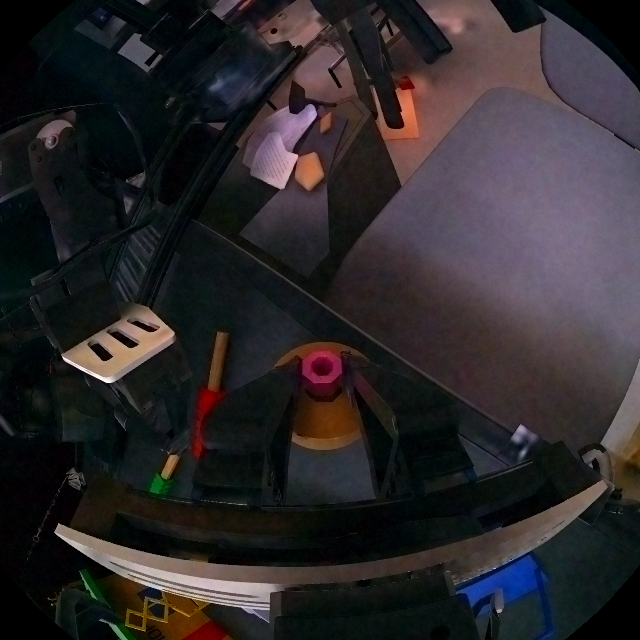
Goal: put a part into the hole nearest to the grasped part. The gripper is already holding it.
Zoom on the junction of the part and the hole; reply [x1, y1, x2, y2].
[260, 330, 360, 430]
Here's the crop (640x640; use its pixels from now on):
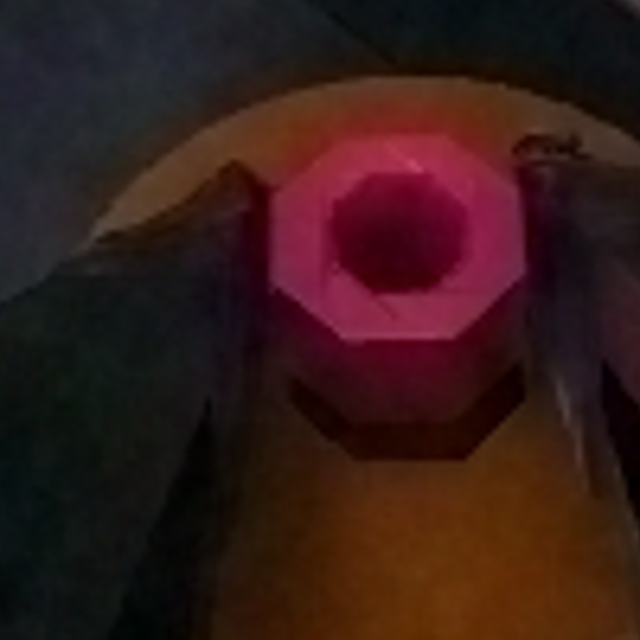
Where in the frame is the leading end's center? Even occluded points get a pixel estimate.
(400, 321)
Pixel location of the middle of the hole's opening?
(407, 354)
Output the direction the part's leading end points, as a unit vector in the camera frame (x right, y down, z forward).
[0.02, 0.71, 0.70]
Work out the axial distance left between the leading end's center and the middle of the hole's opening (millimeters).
2.4 mm
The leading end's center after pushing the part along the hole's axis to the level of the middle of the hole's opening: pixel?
(401, 336)
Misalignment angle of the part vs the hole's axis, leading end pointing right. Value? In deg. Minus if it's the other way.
0
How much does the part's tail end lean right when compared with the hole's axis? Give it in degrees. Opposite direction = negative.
0
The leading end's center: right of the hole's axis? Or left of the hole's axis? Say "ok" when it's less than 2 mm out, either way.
ok
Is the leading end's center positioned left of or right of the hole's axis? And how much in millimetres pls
Left, 0.5 mm
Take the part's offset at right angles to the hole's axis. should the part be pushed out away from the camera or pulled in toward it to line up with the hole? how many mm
pulled in toward the camera, 1.8 mm
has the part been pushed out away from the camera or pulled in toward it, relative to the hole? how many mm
pushed out away from the camera, 1.8 mm
